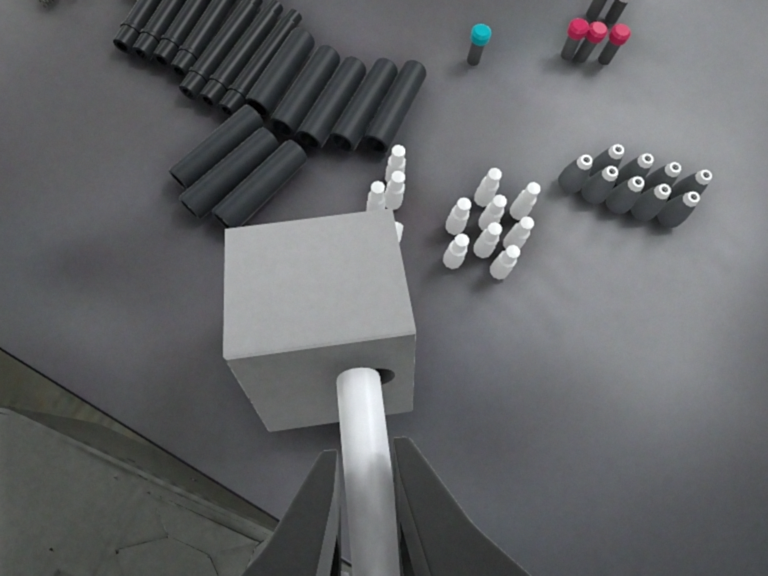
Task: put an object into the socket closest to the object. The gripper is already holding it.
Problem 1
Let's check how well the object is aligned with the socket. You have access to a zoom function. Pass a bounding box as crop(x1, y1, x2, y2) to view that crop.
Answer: crop(190, 290, 450, 550)
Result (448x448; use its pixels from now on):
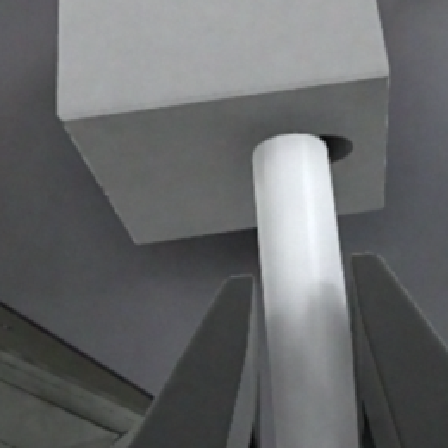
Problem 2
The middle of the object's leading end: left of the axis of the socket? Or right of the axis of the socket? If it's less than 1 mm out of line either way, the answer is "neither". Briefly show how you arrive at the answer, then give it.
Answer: Leading end at [289, 149], socket at [316, 151]
Gap along the axis ≈ 2.9 mm
Pushed straight in, it lands at [286, 129]
Its miss has a component of 26.7 px left
Scale that way ≈ 7.55 px/mm
Offset = 26.7 / 7.55 = 3.5 mm
Final answer: left
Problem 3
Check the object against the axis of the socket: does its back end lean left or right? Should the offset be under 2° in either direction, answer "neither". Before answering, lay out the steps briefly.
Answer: Leading end at [289, 149]
30 mm back along its center line: [315, 398]
If it were straight, that would be at [320, 397]
The difference has a component of 4.9 px left
At about 9.06 px/mm, that's 4.9 / 9.06 = 0.5 mm
Its back end leans asin(0.5 / 30) = 1° that way, so its leading end points right
Final answer: neither
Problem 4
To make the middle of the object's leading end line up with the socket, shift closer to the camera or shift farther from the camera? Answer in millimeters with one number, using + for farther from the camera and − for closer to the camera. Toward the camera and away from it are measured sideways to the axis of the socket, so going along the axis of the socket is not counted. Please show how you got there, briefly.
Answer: Leading end at [289, 149], socket at [316, 151]
Gap along the axis ≈ 2.9 mm
Pushed straight in, it lands at [286, 129]
Its miss has a component of 26.3 px closer to the camera
Scale that way ≈ 3.15 px/mm
Offset = 26.3 / 3.15 = 8.3 mm
Final answer: 8.3
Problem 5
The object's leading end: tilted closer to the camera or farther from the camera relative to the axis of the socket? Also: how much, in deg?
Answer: 0°
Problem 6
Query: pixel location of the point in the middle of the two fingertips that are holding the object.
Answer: [303, 308]
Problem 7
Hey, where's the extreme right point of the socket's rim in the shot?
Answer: [354, 146]
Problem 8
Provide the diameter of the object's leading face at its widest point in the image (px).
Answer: 75
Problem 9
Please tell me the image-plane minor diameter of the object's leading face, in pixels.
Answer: 31
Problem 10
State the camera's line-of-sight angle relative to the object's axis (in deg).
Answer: 66
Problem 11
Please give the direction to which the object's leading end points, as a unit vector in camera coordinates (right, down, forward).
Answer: [-0.12, -0.83, 0.54]
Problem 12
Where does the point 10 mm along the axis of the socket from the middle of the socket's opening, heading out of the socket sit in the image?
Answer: [326, 221]
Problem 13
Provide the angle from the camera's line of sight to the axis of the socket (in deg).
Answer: 66
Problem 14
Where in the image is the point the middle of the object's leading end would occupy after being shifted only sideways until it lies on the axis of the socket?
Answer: [319, 170]
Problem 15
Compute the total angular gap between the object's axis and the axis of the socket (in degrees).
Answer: 1
